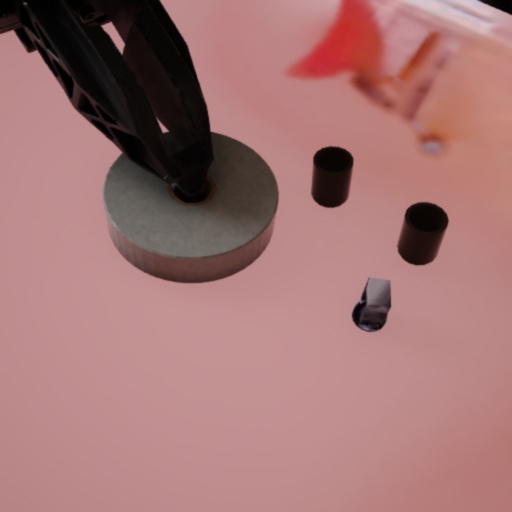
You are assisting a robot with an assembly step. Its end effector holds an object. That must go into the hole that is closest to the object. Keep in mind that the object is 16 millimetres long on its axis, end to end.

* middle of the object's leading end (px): (187, 183)
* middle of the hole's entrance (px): (191, 188)
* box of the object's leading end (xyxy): [171, 169, 203, 197]
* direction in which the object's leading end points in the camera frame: [-0.19, 0.46, 0.87]
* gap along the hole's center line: 3.3 mm
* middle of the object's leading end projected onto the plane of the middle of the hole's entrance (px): (187, 189)

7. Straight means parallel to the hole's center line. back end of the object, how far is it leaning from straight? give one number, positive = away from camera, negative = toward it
-9°

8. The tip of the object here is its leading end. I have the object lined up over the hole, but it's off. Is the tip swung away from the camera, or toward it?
Away from the camera.

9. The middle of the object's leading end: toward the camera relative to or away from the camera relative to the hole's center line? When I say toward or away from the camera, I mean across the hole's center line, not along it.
toward

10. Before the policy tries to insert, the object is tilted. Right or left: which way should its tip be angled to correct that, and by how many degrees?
Right, 6 degrees
